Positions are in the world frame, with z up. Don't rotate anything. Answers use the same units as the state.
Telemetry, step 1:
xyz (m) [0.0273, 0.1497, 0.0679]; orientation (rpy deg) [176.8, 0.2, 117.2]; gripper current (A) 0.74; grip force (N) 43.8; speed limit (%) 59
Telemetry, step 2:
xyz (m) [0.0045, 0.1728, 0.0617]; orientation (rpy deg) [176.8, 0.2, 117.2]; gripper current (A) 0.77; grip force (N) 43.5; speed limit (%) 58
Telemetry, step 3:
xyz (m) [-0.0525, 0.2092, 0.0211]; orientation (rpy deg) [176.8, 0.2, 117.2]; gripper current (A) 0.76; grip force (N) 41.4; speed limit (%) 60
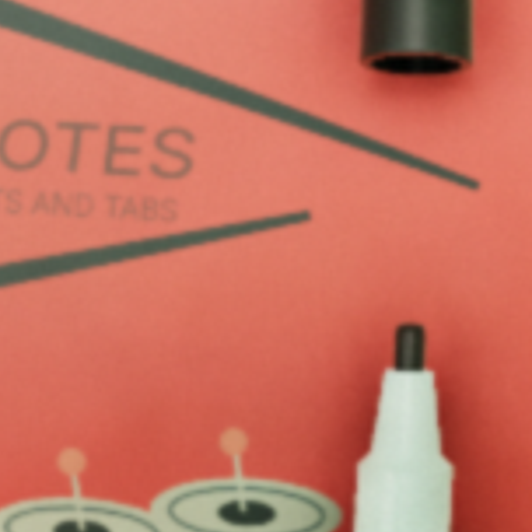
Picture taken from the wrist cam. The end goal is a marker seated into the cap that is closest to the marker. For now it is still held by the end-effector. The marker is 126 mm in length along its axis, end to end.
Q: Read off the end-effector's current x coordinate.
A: -0.0525 m
